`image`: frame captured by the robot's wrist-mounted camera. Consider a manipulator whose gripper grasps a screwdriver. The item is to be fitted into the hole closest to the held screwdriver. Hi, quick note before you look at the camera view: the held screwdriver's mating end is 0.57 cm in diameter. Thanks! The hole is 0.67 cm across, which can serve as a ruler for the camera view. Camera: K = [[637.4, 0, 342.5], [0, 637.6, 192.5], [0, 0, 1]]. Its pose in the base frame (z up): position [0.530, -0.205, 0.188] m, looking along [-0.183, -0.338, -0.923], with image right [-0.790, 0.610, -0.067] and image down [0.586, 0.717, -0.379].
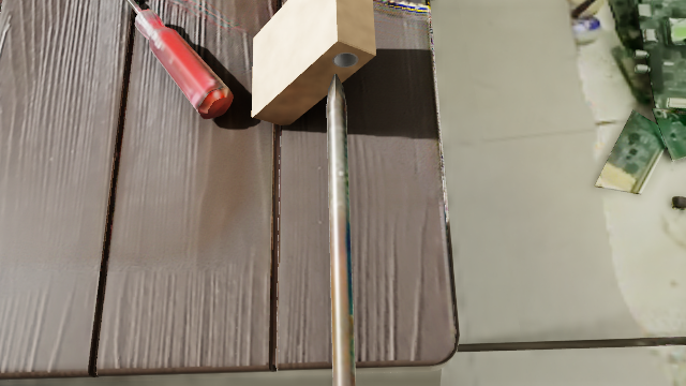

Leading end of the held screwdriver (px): [335, 74]
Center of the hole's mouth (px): [345, 60]
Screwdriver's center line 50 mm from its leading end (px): [340, 242]
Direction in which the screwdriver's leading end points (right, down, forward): [-0.03, -0.95, 0.30]
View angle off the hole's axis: 56°
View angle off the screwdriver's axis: 62°
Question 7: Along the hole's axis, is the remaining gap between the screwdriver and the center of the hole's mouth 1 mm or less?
No
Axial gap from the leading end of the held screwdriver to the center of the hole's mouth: 6 mm
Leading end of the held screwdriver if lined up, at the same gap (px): [346, 77]
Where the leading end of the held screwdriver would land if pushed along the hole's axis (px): [334, 57]
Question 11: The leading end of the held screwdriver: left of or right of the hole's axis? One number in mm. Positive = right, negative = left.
-3
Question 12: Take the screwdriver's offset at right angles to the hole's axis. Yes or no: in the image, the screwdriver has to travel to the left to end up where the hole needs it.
No
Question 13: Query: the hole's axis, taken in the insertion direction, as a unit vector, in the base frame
[-0.58, -0.81, 0.00]
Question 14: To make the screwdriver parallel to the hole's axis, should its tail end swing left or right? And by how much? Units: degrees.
0°
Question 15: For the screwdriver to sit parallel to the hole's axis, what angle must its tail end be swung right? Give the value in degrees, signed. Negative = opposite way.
0
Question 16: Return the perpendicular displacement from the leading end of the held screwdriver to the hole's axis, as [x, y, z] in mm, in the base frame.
[-2.4, 1.7, -1.8]
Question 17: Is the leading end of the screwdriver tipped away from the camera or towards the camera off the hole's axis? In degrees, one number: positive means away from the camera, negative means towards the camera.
-5
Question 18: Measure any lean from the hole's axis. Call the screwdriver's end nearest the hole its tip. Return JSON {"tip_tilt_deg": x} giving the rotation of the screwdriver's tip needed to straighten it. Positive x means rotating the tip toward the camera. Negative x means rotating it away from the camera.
{"tip_tilt_deg": -5}
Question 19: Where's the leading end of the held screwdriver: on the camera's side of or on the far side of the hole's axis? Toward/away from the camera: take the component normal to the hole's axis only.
Camera's side
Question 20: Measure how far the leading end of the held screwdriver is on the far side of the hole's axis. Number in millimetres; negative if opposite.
-2
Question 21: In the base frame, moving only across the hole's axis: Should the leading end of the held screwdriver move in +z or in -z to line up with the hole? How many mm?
-z, 2 mm
